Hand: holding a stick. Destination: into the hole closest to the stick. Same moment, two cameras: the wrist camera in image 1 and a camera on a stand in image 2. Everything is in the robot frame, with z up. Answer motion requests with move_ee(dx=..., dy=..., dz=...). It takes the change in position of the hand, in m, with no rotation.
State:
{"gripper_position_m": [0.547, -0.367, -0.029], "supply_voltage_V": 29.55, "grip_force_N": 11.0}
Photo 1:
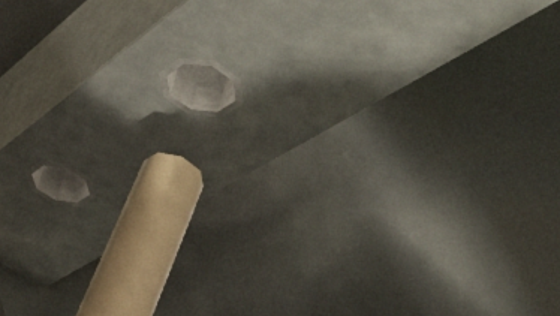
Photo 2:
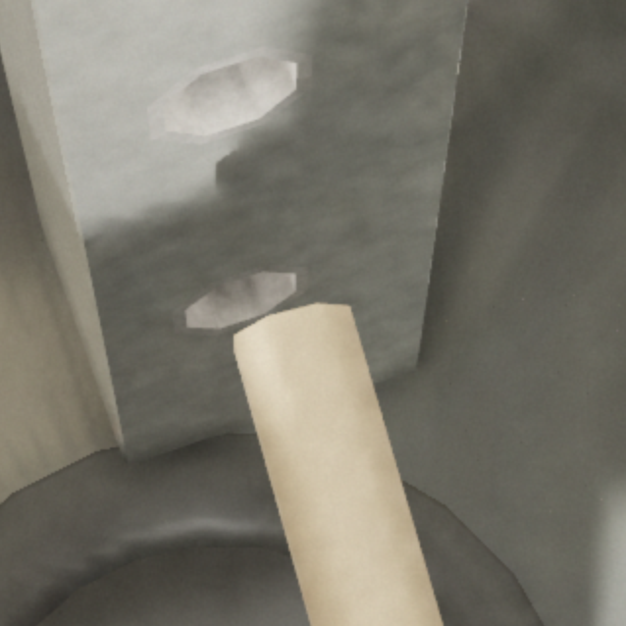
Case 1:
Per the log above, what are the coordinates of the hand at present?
[0.547, -0.367, -0.029]
